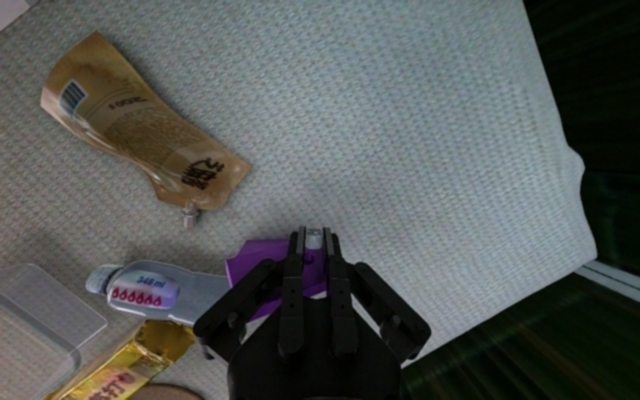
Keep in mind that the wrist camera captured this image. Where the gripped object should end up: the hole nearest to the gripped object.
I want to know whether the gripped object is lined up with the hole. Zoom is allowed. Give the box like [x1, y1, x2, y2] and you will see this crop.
[260, 200, 360, 300]
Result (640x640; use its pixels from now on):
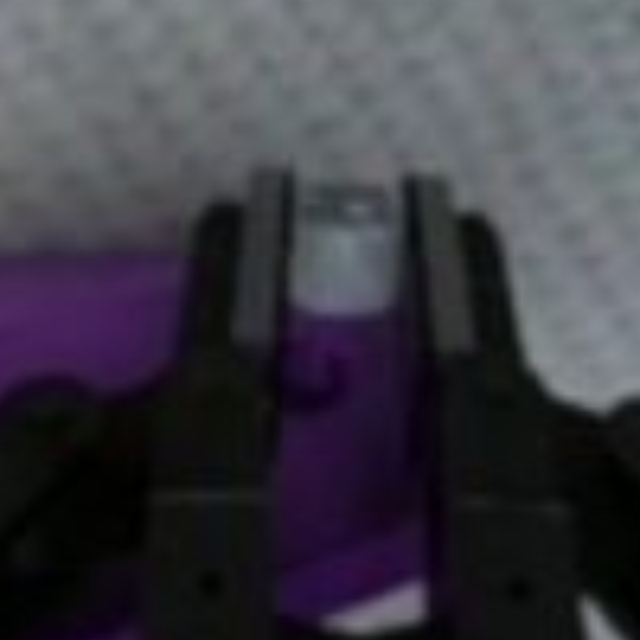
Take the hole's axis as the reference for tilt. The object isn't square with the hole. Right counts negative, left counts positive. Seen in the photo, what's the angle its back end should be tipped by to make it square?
-6°
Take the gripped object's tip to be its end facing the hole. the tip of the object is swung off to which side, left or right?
right
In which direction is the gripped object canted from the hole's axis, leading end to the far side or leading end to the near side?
Near side
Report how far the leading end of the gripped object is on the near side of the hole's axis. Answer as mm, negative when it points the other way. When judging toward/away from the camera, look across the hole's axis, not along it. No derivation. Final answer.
+2
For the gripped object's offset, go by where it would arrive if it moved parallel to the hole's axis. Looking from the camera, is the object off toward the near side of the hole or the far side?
Near side
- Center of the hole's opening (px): (295, 373)
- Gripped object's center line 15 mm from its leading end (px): (348, 199)
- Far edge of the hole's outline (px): (302, 337)
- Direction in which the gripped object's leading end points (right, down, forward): [-0.06, 1.00, 0.08]
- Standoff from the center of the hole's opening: 17 mm
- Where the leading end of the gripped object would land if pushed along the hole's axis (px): (326, 389)
